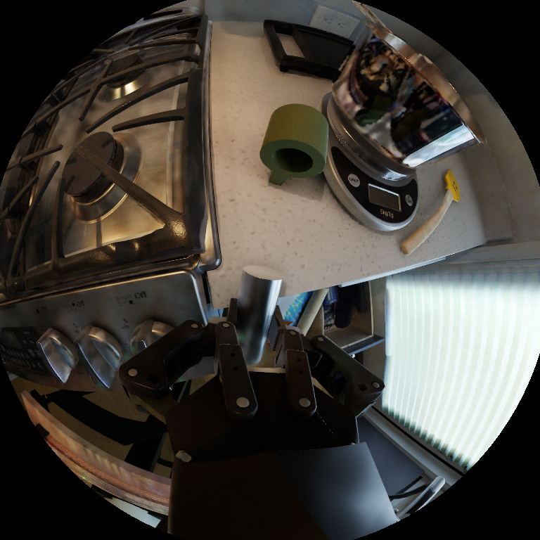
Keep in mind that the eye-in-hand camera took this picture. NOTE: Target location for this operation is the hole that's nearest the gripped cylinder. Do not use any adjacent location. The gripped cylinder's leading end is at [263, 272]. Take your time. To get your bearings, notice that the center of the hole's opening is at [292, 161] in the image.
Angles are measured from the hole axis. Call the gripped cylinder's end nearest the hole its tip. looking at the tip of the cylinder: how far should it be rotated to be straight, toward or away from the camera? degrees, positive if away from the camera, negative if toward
+19°
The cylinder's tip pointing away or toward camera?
toward
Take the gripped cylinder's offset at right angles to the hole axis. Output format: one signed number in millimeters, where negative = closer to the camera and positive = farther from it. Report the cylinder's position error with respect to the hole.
14.6
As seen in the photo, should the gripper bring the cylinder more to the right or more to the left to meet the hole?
It should bring it more to the right.
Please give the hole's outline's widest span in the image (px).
42 px
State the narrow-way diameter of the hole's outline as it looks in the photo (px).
23 px
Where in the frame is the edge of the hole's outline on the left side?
[271, 157]
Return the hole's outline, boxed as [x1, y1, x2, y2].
[271, 148, 313, 172]
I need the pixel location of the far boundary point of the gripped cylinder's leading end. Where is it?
[265, 267]
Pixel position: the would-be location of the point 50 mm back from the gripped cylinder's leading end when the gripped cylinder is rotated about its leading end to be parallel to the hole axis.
[251, 336]
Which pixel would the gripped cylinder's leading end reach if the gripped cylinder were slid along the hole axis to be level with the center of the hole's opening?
[284, 169]
